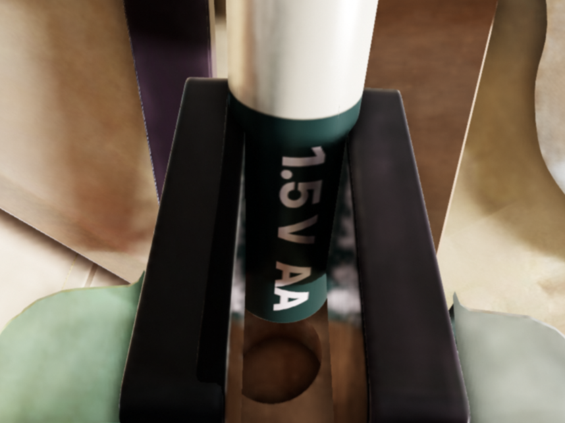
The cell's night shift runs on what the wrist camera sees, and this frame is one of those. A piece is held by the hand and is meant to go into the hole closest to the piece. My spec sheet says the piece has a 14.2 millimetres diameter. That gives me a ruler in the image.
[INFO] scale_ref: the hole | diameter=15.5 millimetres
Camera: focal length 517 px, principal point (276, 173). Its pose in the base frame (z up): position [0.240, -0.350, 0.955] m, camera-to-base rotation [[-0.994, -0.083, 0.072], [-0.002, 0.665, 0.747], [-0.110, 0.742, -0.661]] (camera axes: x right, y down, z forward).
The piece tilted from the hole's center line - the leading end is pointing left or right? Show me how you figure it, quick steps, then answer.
Leading end at (280, 286)
30 mm back along its center line: (293, 114)
If it were straight, that would be at (255, 140)
The difference has a component of 44.1 px right
At about 9.29 px/mm, that's 44.1 / 9.29 = 4.7 mm
Its tail end leans asin(4.7 / 30) = 9° that way, so its leading end points left
Answer: Left

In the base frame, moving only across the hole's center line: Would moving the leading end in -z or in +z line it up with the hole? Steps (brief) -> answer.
Move right ≈ -3.3 mm, along [-0.95, -0.09, -0.30]
Move away from the camera ≈ -4.2 mm, along [0.29, 0.03, -0.96]
z: -3.3 × -0.3 + -4.2 × -0.96 = 5.0 mm
Answer: +z

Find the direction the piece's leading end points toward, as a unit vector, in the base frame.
[0.02, 0.99, 0.16]

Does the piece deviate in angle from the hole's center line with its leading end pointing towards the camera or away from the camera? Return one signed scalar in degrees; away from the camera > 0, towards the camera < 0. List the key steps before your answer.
Leading end at (280, 286)
30 mm back along its center line: (293, 114)
If it were straight, that would be at (255, 140)
The difference has a component of 21.9 px away from the camera
At about 6.33 px/mm, that's 21.9 / 6.33 = 3.5 mm
Its tail end leans asin(3.5 / 30) = 7° that way, so its leading end points towards the camera
Answer: -7

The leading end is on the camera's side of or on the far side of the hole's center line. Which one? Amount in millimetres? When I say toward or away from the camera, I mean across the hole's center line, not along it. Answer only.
4.2 mm to the far side

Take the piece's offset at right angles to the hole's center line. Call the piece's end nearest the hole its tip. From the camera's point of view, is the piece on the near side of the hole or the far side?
The far side.

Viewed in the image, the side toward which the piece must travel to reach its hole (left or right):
Left

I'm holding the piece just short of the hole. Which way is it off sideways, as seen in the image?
Right.

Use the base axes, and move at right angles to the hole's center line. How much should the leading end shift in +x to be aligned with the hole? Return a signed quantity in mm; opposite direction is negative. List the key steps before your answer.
Move right ≈ -3.3 mm, along [-0.95, -0.09, -0.30]
Move away from the camera ≈ -4.2 mm, along [0.29, 0.03, -0.96]
x: -3.3 × -0.95 + -4.2 × 0.29 = 1.9 mm
Answer: 1.9

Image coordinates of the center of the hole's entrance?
(272, 352)

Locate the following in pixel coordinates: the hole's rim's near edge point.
(282, 402)

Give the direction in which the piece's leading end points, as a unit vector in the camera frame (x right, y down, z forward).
[-0.04, 0.77, 0.63]

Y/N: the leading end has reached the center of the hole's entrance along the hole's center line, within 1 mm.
No

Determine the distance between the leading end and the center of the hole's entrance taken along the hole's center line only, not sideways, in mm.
12.4

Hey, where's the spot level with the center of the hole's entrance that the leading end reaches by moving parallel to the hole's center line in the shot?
(287, 324)
